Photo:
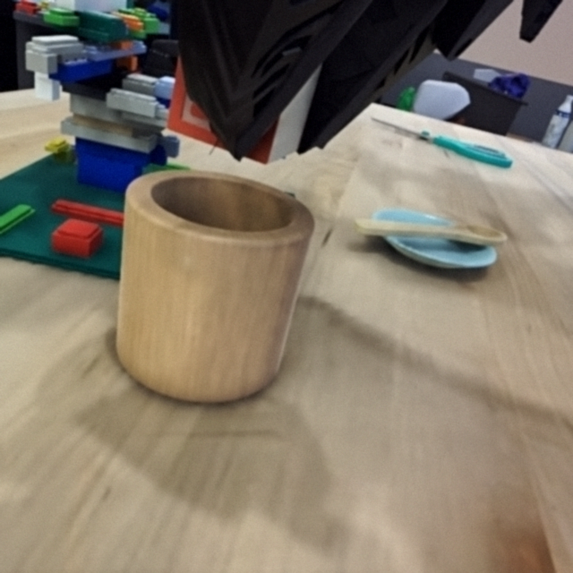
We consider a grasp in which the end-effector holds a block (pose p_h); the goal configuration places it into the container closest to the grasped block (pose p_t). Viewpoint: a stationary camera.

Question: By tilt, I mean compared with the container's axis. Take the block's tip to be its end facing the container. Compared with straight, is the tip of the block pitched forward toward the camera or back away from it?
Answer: The tip is pitched forward toward the camera.

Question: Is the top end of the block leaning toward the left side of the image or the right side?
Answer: Right side

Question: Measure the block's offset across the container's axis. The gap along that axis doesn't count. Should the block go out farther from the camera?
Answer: Yes

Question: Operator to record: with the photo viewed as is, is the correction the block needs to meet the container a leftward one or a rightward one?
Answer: Leftward

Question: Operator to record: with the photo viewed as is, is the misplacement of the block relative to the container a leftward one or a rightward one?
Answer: Rightward

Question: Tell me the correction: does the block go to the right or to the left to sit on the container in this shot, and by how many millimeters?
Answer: To the left, 1 millimeter
